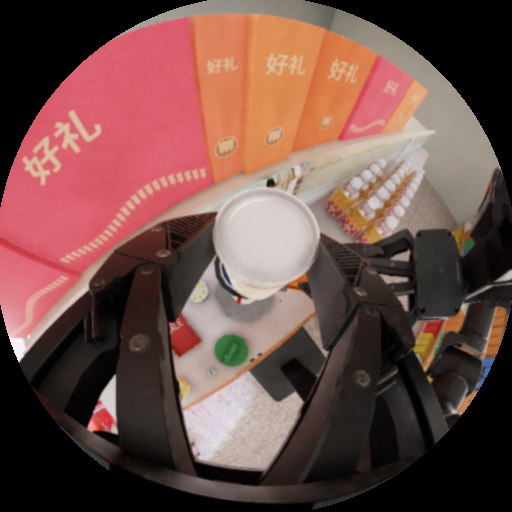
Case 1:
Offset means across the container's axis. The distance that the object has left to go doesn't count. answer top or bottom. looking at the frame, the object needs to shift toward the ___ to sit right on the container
top
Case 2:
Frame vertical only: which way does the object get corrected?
Toward the top
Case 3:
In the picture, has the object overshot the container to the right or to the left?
It has overshot to the right.
